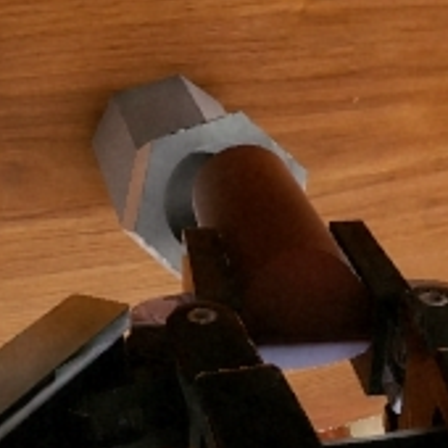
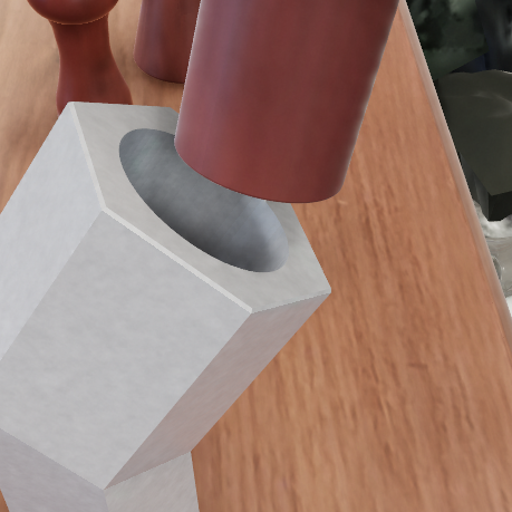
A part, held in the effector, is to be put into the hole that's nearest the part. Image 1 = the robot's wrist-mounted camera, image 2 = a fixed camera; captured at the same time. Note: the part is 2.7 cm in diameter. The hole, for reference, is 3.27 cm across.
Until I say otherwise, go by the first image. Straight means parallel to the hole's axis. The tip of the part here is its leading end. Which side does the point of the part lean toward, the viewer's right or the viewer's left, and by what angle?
The viewer's right, 3°
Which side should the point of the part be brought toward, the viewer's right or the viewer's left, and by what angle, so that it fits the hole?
The viewer's left, 3°
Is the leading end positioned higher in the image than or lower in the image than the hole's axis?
higher
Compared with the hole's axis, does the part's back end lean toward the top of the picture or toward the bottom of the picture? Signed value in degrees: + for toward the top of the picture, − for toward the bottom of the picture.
-22
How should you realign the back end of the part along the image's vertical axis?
Tilt it up
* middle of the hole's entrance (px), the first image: (223, 202)
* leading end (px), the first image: (243, 193)
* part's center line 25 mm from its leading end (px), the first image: (259, 231)
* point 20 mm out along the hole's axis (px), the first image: (239, 201)
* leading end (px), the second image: (259, 161)
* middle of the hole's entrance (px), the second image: (207, 199)
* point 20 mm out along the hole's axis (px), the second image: (279, 102)
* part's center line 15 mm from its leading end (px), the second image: (282, 67)
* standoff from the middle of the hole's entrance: 11.5 mm
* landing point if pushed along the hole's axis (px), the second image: (219, 215)
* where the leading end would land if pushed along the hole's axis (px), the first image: (233, 194)
